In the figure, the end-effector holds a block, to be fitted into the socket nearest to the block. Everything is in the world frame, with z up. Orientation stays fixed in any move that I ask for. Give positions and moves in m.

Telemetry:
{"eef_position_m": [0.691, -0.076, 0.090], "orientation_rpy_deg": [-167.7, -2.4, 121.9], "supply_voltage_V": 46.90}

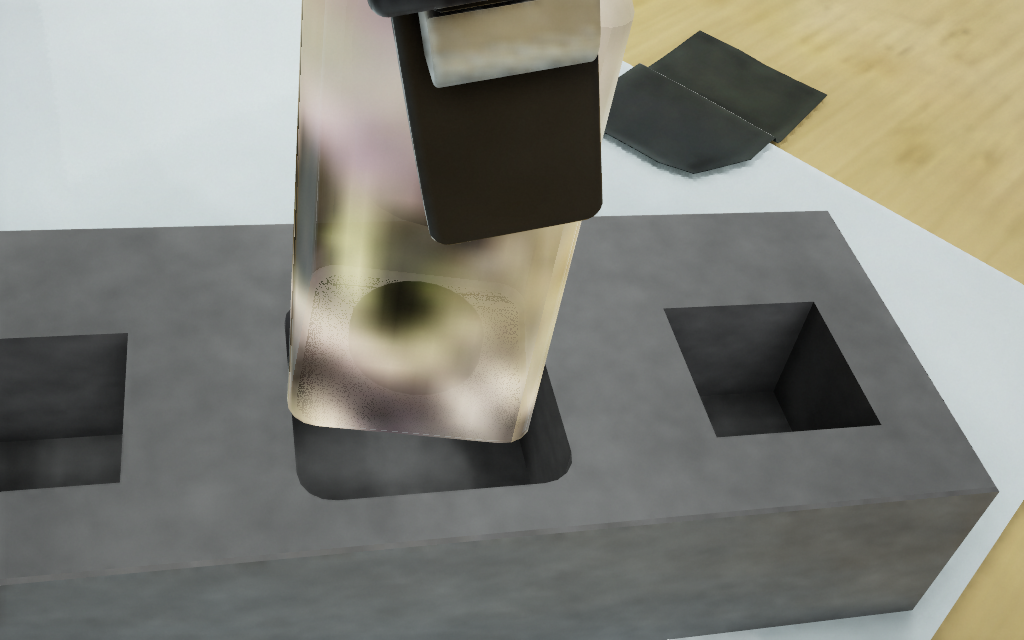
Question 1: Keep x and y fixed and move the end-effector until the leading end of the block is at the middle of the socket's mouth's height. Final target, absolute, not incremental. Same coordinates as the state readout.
[0.691, -0.076, 0.088]
